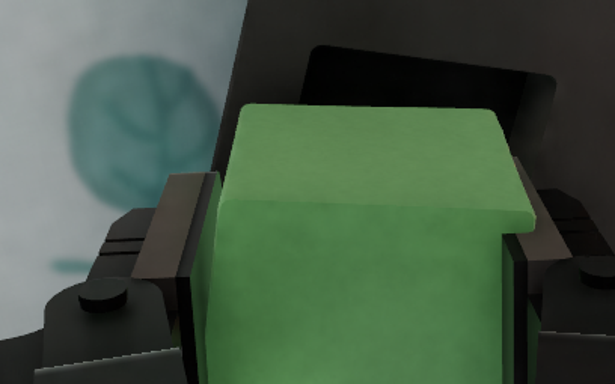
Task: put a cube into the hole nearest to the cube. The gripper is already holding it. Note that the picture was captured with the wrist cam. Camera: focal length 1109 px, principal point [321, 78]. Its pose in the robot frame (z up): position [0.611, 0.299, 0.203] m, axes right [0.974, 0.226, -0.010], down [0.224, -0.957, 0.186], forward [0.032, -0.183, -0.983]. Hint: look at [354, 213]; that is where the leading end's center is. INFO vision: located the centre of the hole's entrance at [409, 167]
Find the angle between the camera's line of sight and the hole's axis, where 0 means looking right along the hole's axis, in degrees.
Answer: 16
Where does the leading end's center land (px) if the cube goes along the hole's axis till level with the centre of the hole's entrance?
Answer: [353, 197]
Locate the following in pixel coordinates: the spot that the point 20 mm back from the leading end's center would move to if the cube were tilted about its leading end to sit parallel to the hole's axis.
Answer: [357, 258]
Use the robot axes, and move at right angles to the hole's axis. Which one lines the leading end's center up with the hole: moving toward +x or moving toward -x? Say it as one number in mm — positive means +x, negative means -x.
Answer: 7.4
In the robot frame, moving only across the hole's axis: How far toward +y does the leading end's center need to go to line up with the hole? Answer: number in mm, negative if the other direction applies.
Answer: 6.8
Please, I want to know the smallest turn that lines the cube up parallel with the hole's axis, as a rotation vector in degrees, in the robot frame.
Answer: [-4, -2, 0]
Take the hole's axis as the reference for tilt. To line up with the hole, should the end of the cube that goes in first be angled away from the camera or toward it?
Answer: away
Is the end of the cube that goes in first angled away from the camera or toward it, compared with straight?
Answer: toward
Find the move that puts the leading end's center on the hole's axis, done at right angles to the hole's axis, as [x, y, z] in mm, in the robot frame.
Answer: [7.4, 6.8, 0.0]
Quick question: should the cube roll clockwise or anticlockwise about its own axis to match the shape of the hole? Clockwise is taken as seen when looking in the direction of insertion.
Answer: clockwise
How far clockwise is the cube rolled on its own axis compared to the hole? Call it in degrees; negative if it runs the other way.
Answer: -6
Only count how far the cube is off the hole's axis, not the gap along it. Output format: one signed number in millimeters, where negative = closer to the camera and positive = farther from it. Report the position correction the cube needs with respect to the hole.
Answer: -3.5
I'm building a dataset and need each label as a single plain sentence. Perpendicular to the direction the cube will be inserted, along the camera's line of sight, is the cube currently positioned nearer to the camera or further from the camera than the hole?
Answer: It is positioned further from the camera.
